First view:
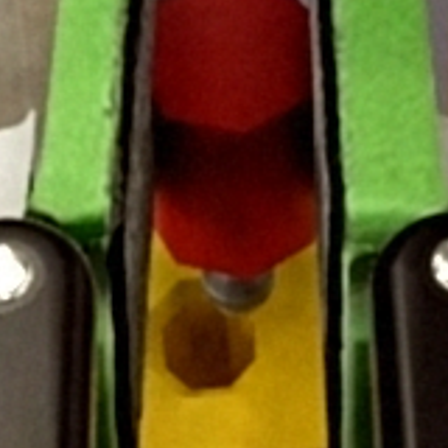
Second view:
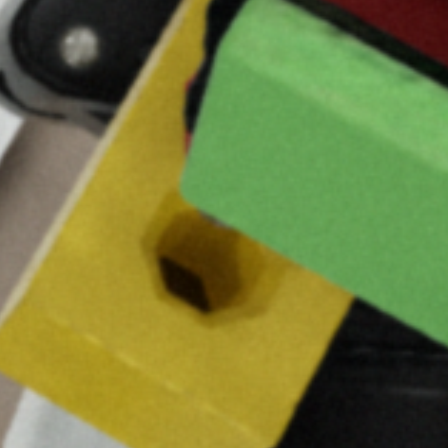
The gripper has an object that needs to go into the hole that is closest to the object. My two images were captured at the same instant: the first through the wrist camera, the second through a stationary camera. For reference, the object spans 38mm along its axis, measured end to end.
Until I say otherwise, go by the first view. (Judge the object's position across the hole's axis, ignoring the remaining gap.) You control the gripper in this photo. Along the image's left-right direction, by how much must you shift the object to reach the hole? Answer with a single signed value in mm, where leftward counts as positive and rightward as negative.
+3.3 mm
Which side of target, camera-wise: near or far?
Far.
